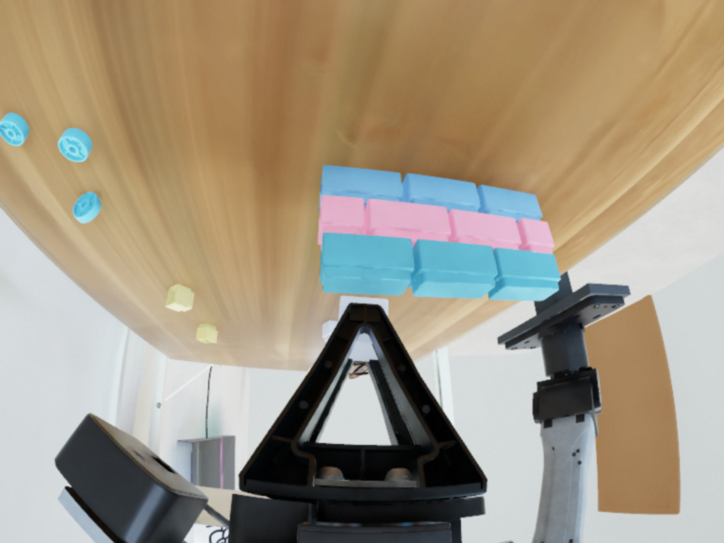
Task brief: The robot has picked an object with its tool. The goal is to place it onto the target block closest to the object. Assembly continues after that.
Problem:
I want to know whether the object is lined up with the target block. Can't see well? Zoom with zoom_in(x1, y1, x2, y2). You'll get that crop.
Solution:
zoom_in(270, 230, 460, 420)
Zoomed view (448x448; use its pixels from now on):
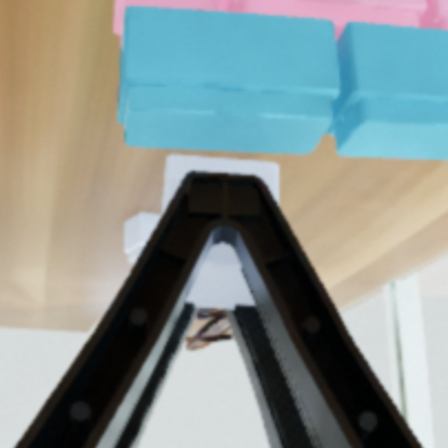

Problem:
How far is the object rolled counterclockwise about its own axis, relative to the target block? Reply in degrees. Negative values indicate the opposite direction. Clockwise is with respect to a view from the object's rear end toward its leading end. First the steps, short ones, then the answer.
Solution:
Across its leading end, its midline runs from [164, 184] to [271, 192]
Matched to the target block, that would run from [164, 182] to [270, 194]
So it's rolled about 4° counterclockwise
Final answer: +4

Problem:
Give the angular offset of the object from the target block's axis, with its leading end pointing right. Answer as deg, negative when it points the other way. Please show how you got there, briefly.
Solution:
Leading end at [218, 188]
20 mm back along its center line: [214, 284]
If it were straight, that would be at [220, 293]
The difference has a component of 5.2 px left
At about 5.7 px/mm, that's 5.2 / 5.7 = 0.9 mm
Its rear end leans asin(0.9 / 20) = 3° that way, so its leading end points right
Final answer: +3

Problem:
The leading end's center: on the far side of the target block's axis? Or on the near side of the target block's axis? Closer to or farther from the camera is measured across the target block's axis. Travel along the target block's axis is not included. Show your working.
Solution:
Leading end at [218, 188], target block at [226, 134]
Gap along the axis ≈ 9.2 mm
Pushed straight on, it lands at [217, 142]
Its miss has a component of 8.7 px to the far side
Scale that way ≈ 2.1 px/mm
Offset = 8.7 / 2.1 = 4.1 mm
Final answer: far side

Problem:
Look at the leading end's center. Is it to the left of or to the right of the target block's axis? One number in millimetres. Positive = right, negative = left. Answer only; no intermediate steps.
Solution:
-1.7

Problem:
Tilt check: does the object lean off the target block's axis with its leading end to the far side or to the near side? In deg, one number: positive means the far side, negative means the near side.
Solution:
+14

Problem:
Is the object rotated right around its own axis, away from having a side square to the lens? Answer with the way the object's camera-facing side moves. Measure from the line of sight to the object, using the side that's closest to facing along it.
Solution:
yes

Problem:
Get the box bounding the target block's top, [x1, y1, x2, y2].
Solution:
[122, 108, 336, 155]

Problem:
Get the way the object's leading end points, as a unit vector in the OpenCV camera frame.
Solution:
[0.03, -0.76, 0.64]

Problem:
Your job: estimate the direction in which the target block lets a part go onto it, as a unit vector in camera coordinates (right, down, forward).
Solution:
[-0.02, -0.90, 0.44]
